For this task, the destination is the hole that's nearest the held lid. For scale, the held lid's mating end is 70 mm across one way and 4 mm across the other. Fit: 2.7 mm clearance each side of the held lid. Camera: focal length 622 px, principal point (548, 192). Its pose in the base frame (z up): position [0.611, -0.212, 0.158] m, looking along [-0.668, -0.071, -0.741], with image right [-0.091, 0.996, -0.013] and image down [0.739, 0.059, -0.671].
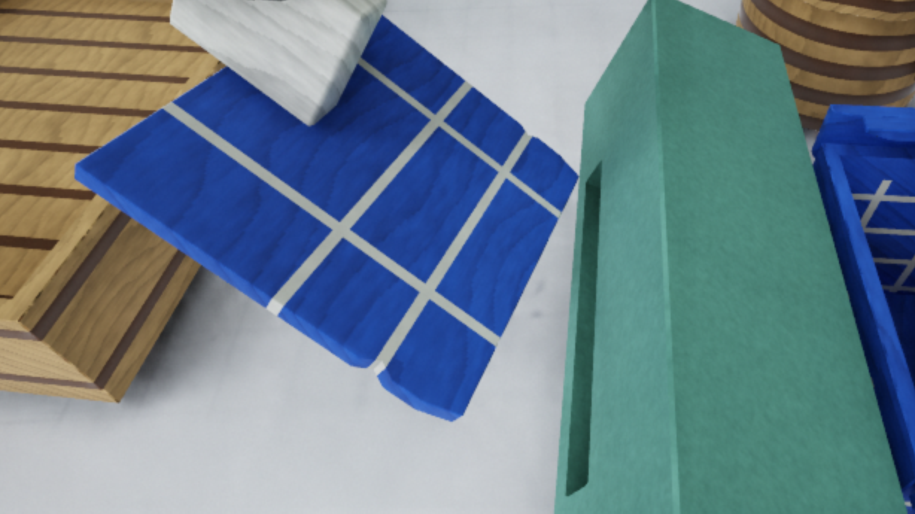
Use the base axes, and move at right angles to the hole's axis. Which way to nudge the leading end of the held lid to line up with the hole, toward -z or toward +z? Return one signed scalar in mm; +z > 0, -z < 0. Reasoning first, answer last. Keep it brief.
Move toward the bottom of the picture ≈ 1.0 mm, along [0.82, -0.22, -0.53]
Move away from the viewer ≈ 1.7 mm, along [-0.57, -0.33, -0.75]
z: 1.0 × -0.53 + 1.7 × -0.75 = -1.8 mm
So: -1.8
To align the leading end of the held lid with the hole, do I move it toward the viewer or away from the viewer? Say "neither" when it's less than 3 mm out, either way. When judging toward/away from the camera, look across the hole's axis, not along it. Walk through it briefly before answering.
Leading end at (528, 276), hole at (586, 300)
Gap along the axis ≈ 13.9 mm
Pushed straight in, it lands at (590, 296)
Its miss has a component of 2.7 px toward the viewer
Scale that way ≈ 1.63 px/mm
Offset = 2.7 / 1.63 = 1.7 mm
So: neither
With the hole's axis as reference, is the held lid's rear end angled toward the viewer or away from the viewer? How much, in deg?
Away, 1 degree
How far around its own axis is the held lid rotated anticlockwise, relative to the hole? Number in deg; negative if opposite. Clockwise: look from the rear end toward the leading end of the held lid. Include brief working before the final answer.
Across its leading end, its midline runs from (456, 422) to (576, 179)
Matched to the hole, that would run from (455, 423) to (577, 177)
So it's rolled about 1° anticlockwise
So: 1
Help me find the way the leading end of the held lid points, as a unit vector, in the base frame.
[0.27, 0.80, -0.53]
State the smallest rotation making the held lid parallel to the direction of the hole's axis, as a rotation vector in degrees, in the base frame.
[10, 6, 15]
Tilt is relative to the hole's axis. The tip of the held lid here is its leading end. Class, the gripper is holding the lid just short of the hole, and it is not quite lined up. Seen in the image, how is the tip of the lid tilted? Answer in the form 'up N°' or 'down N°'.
down 19°
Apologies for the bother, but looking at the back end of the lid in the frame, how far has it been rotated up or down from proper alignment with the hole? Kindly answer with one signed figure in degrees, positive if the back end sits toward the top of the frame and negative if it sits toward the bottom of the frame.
+19°
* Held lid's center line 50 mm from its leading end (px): (320, 122)
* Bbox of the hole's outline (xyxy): [565, 158, 602, 498]
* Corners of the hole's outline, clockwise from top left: (602, 158), (588, 484), (565, 498), (585, 181)
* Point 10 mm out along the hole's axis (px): (542, 286)
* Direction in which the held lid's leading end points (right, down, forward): [0.78, 0.61, 0.16]
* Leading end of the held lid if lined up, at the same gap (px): (524, 281)
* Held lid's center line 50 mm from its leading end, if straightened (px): (274, 199)
